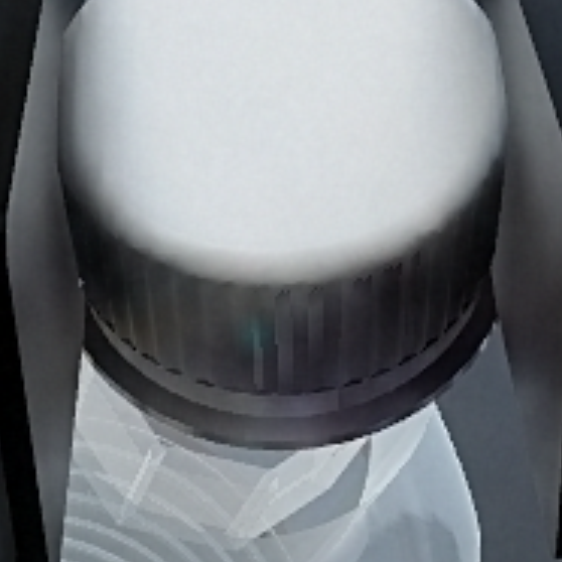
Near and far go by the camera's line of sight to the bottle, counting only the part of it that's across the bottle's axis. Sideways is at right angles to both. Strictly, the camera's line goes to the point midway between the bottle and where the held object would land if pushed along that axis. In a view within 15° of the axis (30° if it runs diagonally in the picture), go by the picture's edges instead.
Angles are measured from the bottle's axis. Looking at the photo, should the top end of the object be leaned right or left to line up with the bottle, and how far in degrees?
Right, 16°
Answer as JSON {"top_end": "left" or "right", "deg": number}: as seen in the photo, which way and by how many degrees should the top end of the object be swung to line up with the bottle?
{"top_end": "right", "deg": 16}
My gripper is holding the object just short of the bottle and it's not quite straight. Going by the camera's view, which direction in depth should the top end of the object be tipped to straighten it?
Toward the camera
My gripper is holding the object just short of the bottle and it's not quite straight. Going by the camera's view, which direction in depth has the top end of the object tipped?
Away from the camera
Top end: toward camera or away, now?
away
